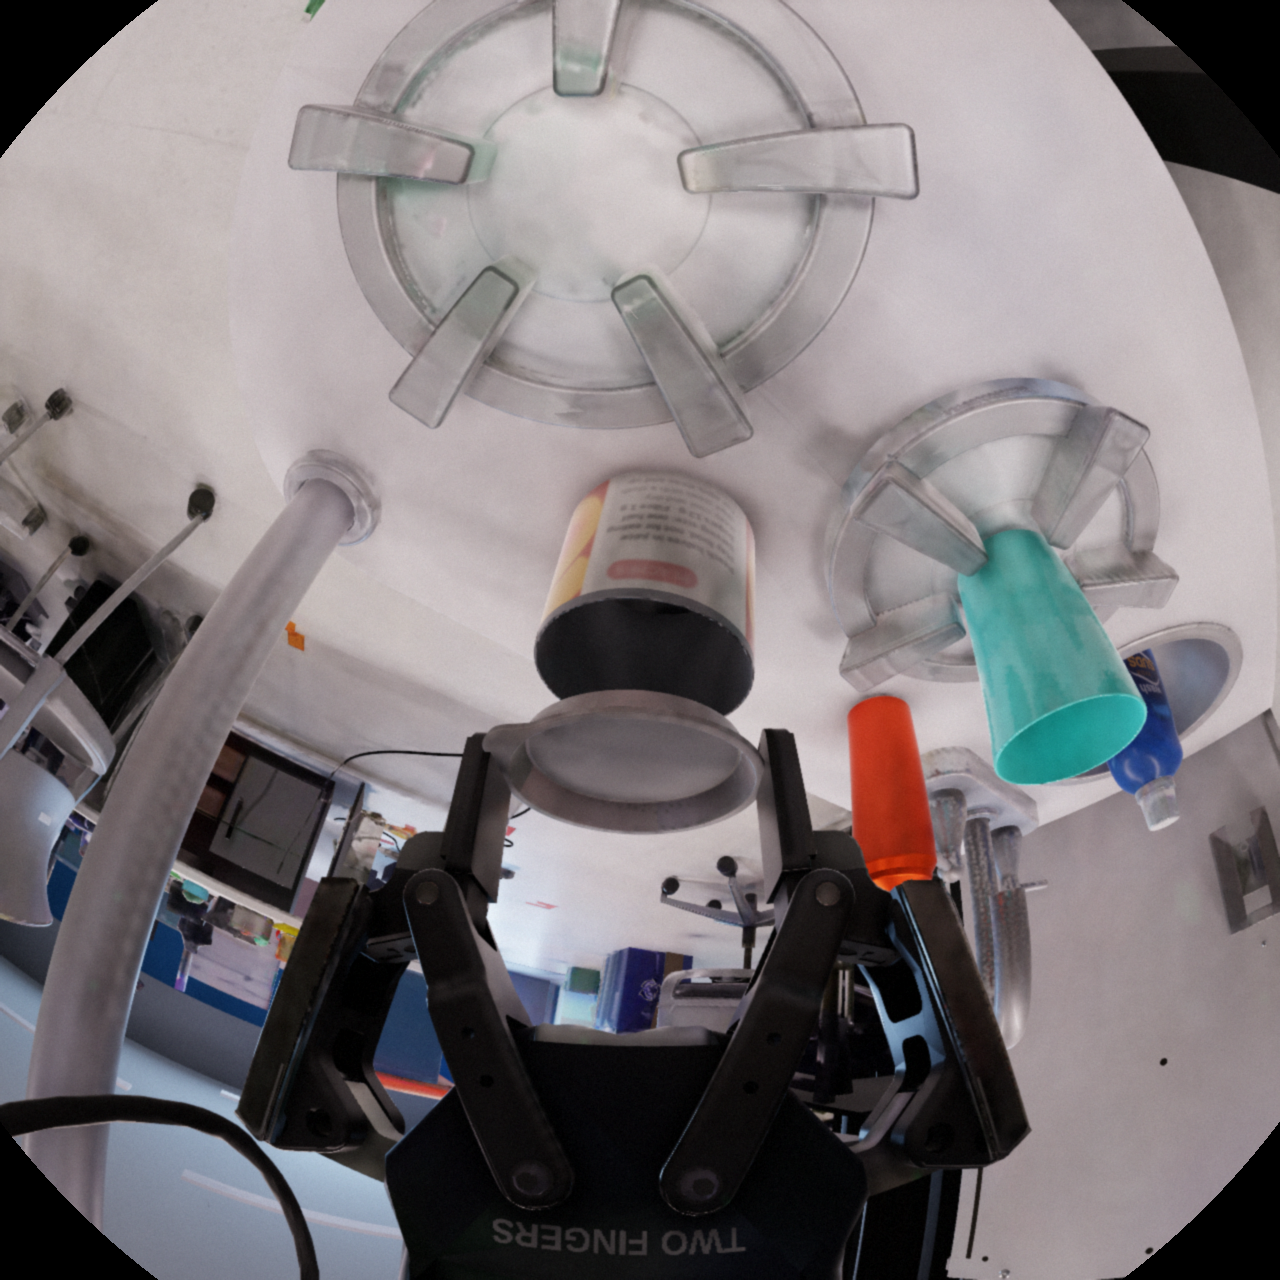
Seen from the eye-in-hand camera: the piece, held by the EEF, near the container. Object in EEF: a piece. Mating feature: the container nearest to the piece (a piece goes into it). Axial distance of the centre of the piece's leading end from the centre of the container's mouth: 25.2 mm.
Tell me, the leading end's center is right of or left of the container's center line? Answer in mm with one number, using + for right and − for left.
+0.5
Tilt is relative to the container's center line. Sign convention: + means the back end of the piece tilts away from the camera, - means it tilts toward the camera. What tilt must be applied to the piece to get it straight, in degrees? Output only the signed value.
+2
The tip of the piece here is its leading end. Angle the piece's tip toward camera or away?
toward
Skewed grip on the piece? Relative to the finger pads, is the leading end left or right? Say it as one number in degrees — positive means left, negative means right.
-2
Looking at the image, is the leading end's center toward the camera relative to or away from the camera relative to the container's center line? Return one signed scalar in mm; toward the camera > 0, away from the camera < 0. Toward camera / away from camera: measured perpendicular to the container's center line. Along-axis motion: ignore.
+0.2
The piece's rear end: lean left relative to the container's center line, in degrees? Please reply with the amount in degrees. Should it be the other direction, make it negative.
-5
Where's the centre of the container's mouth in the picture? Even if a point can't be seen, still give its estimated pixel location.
(642, 675)
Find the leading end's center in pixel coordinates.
(633, 754)
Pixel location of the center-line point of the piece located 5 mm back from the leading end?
(632, 771)
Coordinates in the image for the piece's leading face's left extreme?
(521, 744)
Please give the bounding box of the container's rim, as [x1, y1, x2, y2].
[537, 598, 750, 731]
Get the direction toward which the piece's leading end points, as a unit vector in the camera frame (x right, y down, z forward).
[0.04, -0.75, 0.66]
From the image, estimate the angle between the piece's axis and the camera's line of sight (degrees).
60
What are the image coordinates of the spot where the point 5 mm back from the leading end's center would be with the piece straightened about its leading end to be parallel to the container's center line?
(630, 771)
